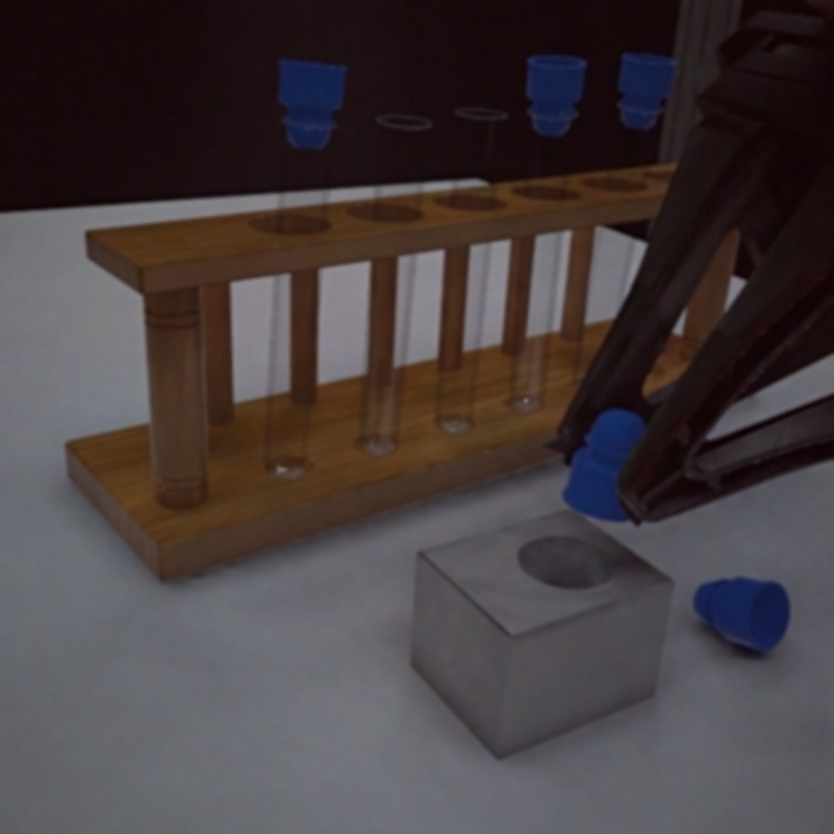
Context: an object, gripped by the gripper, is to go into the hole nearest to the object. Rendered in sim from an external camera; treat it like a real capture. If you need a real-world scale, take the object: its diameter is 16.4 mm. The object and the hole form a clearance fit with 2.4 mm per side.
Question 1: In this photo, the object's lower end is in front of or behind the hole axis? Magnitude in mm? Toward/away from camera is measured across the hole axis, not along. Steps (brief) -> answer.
Leading end at [600, 504], hole at [566, 561]
Gap along the axis ≈ 14.3 mm
Pushed straight in, it lands at [592, 562]
Its miss has a component of 3.2 px away from the viewer
Scale that way ≈ 2.45 px/mm
Offset = 3.2 / 2.45 = 1.3 mm
Answer: Behind, 1.3 mm
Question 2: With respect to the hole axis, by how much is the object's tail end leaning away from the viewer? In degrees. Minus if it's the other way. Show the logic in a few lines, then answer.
If it were straight, the object would be seen about 62° from end-on
It's seen about 67° from end-on
Its tail end leans 67 - 62 = 5° away from the viewer, so its leading end points toward the viewer
Answer: 5
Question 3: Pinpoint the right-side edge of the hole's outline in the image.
[616, 569]
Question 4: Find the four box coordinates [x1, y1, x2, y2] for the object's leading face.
[561, 486, 639, 522]
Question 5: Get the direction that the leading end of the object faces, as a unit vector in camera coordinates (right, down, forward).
[-0.18, 0.92, 0.35]
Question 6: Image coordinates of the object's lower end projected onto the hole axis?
[574, 503]
